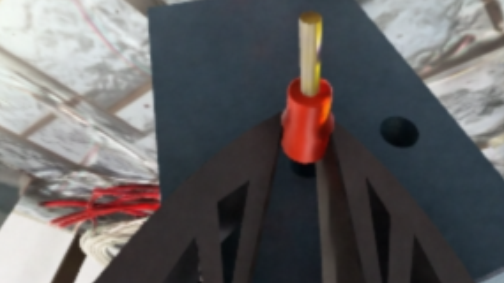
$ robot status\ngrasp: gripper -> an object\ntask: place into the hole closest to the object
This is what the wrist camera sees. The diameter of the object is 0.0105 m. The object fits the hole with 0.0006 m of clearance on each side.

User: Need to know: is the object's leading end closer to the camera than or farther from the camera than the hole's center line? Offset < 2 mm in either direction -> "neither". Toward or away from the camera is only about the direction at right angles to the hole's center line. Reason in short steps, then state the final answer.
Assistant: Leading end at [306, 142], hole at [308, 158]
Gap along the axis ≈ 21.5 mm
Pushed straight in, it lands at [304, 191]
Its miss has a component of 33.0 px closer to the camera
Scale that way ≈ 3.36 px/mm
Offset = 33.0 / 3.36 = 9.8 mm
So: Closer
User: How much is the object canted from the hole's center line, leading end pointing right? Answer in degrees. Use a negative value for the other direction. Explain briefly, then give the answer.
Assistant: Leading end at [306, 142]
30 mm back along its center line: [314, 31]
If it were straight, that would be at [310, 30]
The difference has a component of 4.3 px right
At about 6.35 px/mm, that's 4.3 / 6.35 = 0.7 mm
Its tail end leans asin(0.7 / 30) = 1° that way, so its leading end points left
So: -1
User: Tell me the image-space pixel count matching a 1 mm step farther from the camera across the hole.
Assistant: 3.1
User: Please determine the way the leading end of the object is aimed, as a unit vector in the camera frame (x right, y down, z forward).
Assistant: [-0.05, 0.72, 0.69]
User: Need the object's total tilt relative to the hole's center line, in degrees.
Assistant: 1
